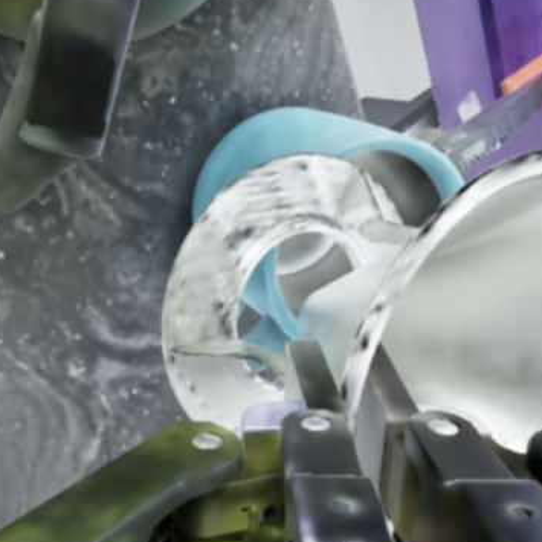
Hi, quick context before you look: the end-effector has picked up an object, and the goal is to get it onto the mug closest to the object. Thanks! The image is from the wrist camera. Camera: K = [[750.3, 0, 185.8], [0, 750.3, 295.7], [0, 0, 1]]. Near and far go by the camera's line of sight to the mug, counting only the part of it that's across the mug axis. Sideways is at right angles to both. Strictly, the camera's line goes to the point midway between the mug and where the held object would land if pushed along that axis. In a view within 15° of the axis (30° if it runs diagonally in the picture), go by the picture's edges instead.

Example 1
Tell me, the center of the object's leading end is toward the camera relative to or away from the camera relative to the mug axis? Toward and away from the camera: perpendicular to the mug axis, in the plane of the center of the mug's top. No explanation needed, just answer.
toward

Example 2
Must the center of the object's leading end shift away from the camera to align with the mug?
yes

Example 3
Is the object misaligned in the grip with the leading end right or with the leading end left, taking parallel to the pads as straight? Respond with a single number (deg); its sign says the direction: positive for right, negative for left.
-31

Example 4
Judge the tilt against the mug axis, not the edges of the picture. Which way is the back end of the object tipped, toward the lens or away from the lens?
Away from the lens
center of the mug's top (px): (374, 253)
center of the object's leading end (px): (296, 308)
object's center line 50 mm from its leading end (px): (415, 354)
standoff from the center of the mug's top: 16.2 mm
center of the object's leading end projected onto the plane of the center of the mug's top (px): (276, 291)
